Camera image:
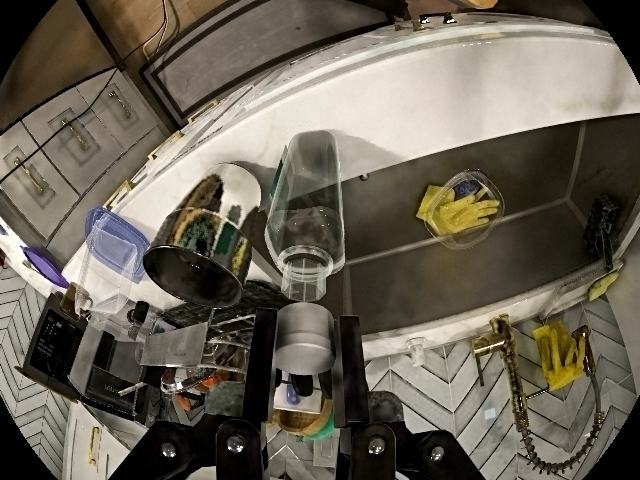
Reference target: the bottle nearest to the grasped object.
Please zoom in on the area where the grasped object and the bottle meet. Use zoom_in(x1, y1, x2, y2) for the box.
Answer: zoom_in(240, 250, 370, 380)
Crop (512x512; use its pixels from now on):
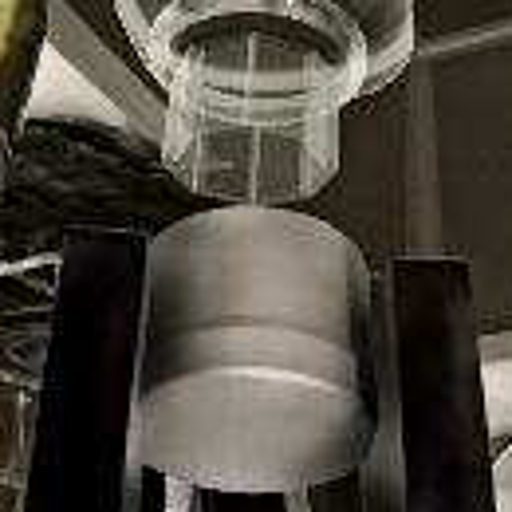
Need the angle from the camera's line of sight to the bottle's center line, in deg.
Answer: 60.3°
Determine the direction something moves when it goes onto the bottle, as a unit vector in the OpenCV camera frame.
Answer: [0.03, -0.74, 0.67]
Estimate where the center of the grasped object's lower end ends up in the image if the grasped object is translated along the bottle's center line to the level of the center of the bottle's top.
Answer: (259, 188)
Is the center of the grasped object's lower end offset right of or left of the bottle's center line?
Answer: Right
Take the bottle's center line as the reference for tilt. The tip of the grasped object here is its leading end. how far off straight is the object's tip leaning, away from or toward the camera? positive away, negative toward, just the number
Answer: +14.9°
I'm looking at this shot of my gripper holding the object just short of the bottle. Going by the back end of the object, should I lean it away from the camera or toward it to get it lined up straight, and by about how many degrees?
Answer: Away from the camera, 14.9°
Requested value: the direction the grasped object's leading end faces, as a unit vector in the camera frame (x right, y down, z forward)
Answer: [-0.03, -0.55, 0.84]
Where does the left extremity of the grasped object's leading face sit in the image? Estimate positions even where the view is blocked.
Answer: (139, 272)
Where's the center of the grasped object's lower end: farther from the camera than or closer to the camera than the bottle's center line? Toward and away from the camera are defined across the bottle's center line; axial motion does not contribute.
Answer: Farther
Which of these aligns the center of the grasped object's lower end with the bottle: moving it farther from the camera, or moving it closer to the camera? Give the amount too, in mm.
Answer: Closer, 5 mm
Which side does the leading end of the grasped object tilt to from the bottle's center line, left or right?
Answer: Left
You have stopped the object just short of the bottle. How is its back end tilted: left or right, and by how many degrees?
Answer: Right, 1.8°
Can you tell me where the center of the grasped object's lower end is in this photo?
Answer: (253, 279)
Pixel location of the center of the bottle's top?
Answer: (248, 166)
